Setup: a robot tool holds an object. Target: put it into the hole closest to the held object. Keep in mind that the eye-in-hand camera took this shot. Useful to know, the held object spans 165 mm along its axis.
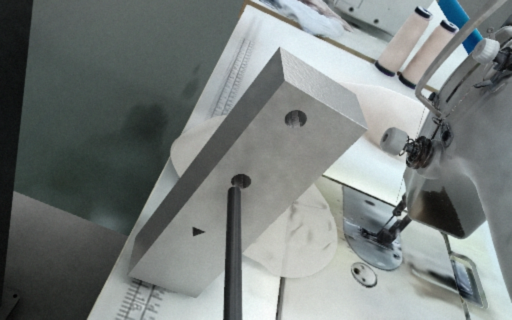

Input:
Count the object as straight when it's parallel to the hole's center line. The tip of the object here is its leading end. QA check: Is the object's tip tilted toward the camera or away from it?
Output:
The tip is tilted 11° away from the camera.
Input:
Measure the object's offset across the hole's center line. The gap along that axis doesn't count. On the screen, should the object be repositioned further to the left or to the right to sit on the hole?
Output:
It should be repositioned further to the right.
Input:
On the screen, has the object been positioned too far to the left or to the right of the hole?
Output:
It has been positioned too far to the left.
